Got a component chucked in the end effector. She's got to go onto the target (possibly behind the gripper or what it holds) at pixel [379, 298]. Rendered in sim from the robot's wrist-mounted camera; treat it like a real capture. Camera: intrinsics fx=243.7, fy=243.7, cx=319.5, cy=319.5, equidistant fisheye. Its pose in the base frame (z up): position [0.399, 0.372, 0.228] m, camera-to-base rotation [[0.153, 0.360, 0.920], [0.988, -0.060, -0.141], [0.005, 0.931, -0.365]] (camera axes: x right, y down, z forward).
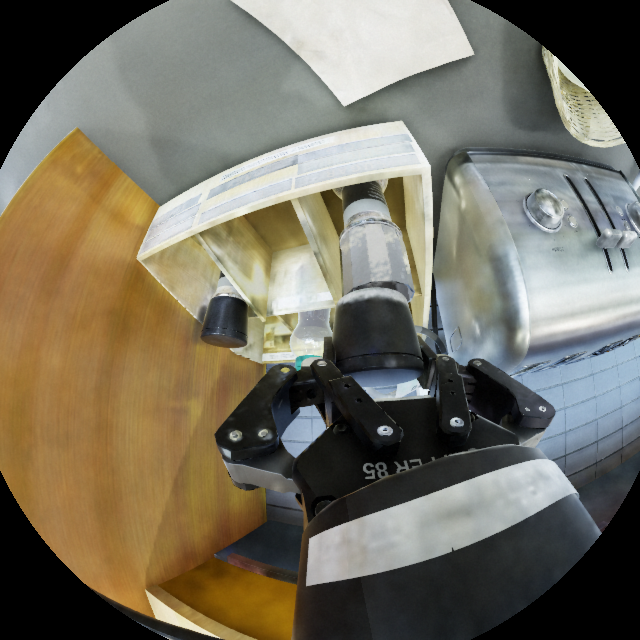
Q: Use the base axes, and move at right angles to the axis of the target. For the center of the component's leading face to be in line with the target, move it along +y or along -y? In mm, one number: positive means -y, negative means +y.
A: -6
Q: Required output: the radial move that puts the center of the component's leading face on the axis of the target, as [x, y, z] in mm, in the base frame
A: [-3.9, 5.7, 0.0]
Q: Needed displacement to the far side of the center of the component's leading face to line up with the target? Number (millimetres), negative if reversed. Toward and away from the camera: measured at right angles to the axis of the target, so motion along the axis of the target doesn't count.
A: -3
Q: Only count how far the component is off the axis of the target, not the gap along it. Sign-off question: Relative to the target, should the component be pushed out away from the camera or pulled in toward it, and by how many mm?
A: In toward the camera, 3 mm
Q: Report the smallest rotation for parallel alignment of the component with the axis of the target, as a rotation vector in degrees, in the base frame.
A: [-1, 3, 0]
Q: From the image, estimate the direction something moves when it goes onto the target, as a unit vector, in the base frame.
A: [0.00, 0.00, -1.00]
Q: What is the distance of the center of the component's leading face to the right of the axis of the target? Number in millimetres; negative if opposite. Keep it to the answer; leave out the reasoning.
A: -6
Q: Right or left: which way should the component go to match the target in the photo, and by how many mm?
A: Right, 6 mm
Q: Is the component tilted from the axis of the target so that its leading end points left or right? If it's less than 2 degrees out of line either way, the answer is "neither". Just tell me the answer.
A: neither
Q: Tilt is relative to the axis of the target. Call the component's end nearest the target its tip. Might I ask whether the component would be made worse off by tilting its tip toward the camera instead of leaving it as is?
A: No
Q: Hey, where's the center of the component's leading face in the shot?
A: (371, 306)
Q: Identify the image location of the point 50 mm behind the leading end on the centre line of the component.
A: (376, 377)
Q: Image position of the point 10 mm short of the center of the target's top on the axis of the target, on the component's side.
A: (380, 311)
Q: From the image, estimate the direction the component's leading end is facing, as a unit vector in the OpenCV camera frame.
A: [0.02, -0.91, 0.42]
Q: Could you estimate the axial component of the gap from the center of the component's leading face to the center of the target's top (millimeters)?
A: 4 mm
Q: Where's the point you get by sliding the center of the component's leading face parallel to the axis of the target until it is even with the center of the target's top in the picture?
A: (371, 301)
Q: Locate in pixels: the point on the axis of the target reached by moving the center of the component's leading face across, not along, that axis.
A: (379, 303)
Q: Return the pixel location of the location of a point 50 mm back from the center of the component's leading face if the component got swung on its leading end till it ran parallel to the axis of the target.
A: (376, 378)
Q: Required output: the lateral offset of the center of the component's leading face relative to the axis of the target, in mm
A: 7 mm
